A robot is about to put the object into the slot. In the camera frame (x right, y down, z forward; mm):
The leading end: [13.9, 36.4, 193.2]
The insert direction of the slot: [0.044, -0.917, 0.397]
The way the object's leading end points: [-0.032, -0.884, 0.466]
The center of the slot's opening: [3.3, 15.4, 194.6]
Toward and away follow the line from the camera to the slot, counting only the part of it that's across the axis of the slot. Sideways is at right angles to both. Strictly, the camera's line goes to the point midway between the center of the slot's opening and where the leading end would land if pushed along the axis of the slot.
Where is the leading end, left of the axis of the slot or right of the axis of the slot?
Right

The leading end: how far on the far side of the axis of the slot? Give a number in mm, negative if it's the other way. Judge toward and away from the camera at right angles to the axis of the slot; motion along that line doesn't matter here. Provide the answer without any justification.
7.4

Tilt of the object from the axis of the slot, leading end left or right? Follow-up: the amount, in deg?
5 degrees left

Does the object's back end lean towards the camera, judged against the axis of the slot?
Yes
